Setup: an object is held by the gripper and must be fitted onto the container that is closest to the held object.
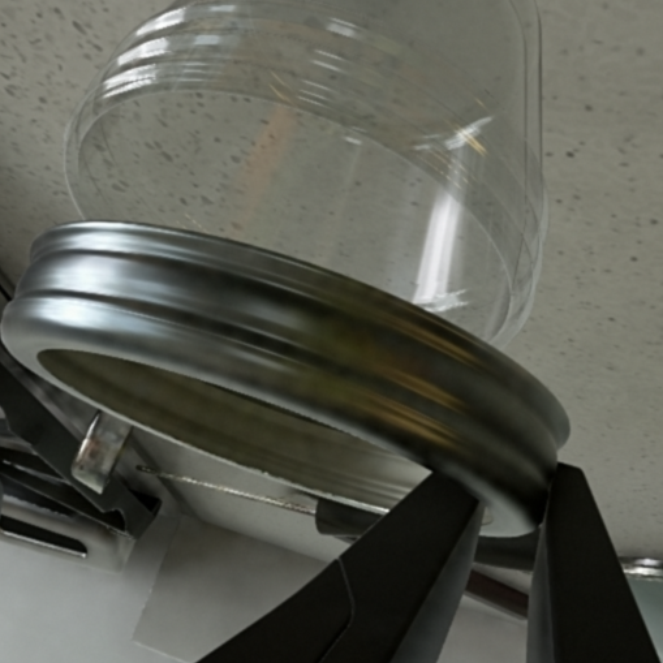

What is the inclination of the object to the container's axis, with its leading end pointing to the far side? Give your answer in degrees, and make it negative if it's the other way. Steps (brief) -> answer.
If it were straight, the object would be seen about 67° from end-on
It's seen about 76° from end-on
Its rear end leans 76 - 67 = 9° to the far side, so its leading end points to the near side
Answer: -9
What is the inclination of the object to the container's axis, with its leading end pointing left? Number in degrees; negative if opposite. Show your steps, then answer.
Leading end at (290, 355)
10 mm back along its center line: (270, 413)
If it were straight, that would be at (269, 410)
The difference has a component of 2.2 px right
At about 6.27 px/mm, that's 2.2 / 6.27 = 0.4 mm
Its rear end leans asin(0.4 / 10) = 2° that way, so its leading end points left
Answer: 2
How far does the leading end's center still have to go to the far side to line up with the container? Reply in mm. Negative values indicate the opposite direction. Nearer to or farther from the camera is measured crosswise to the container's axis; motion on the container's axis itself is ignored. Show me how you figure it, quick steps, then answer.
Leading end at (290, 355), container at (281, 260)
Gap along the axis ≈ 13.5 mm
Pushed straight on, it lands at (316, 288)
Its miss has a component of 12.6 px to the far side
Scale that way ≈ 2.76 px/mm
Offset = 12.6 / 2.76 = 4.6 mm
Answer: -4.6
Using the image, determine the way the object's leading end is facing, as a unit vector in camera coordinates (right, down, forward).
[0.31, -0.84, 0.43]
